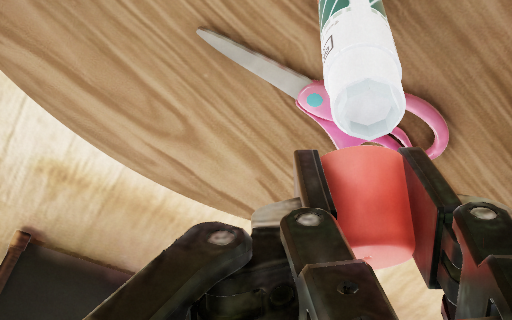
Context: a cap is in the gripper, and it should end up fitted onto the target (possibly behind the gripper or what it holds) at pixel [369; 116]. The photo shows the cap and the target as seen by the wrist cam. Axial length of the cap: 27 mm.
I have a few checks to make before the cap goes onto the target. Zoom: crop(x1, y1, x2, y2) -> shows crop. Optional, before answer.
crop(200, 30, 470, 300)
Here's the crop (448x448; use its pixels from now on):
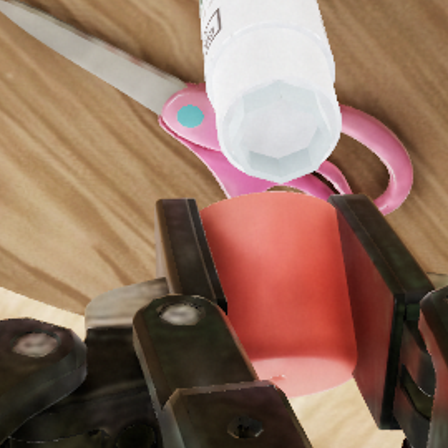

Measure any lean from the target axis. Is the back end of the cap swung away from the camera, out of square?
Yes

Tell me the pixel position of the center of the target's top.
(281, 142)

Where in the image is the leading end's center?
(259, 227)

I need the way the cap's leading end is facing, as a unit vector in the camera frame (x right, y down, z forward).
[-0.04, -0.89, 0.45]

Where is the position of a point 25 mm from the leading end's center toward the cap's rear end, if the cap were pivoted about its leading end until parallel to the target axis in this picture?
(273, 331)

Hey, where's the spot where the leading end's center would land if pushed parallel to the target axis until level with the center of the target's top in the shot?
(248, 145)
